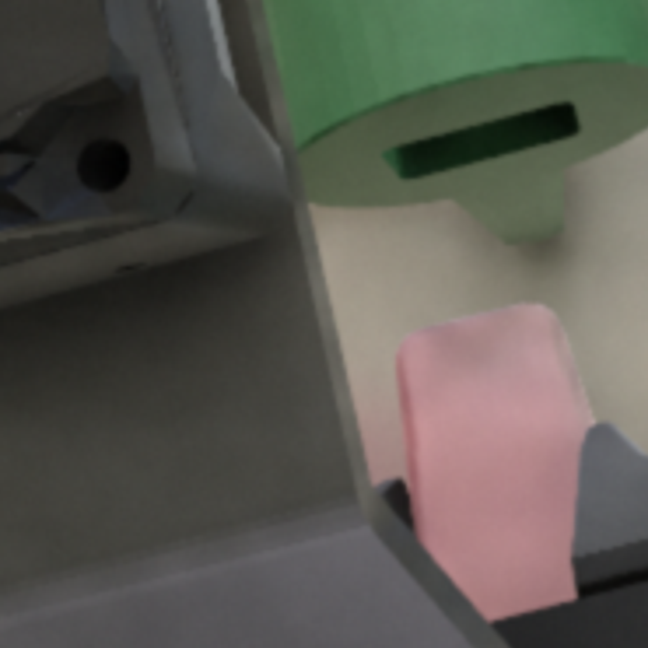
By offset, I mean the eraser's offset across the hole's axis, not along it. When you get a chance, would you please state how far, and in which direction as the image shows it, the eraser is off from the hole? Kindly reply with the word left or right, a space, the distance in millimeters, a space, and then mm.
left 7 mm
